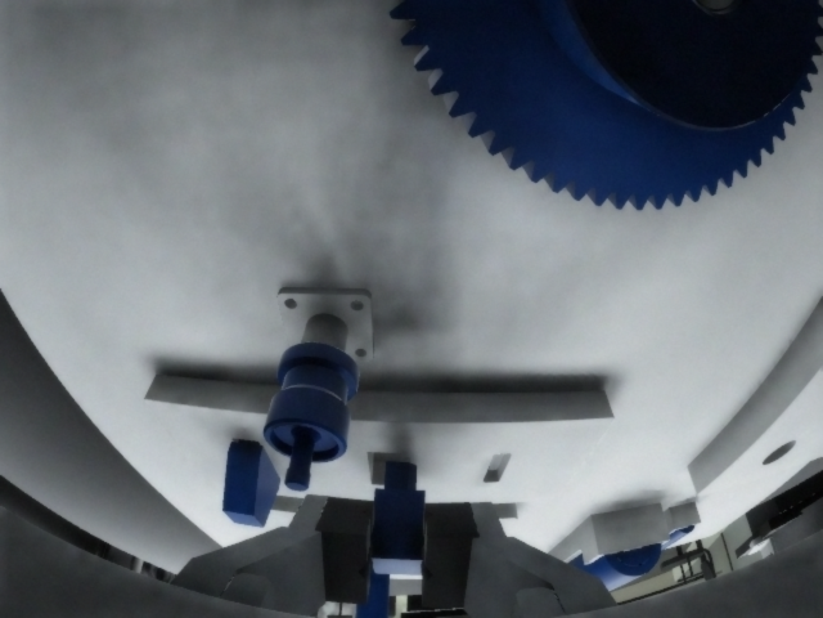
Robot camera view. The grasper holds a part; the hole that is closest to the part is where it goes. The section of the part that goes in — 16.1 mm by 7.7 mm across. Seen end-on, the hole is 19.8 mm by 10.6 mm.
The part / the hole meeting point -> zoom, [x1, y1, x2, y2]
[330, 400, 540, 610]
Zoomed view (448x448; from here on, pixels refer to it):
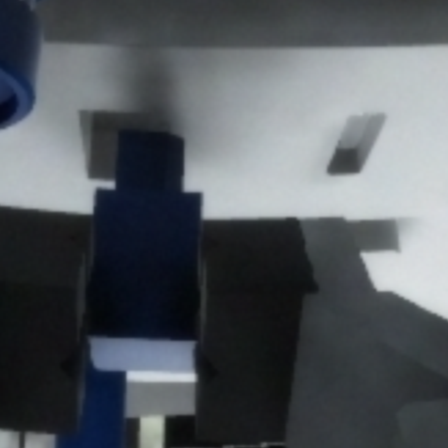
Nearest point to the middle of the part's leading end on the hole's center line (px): [125, 157]
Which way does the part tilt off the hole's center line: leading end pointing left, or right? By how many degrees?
1 degree right
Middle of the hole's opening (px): [125, 150]
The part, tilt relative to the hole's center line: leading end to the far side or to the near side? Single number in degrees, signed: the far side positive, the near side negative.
-2
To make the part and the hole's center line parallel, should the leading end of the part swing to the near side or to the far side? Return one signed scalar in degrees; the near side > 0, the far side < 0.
-2
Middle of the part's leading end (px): [151, 158]
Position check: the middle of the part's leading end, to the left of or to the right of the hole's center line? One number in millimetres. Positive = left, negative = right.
-3.2
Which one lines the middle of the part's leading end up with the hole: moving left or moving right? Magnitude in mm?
3.2 mm left
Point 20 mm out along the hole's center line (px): [119, 301]
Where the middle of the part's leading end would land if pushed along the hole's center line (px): [152, 150]
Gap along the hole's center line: 1.1 mm
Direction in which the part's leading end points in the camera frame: [0.03, -0.67, 0.74]
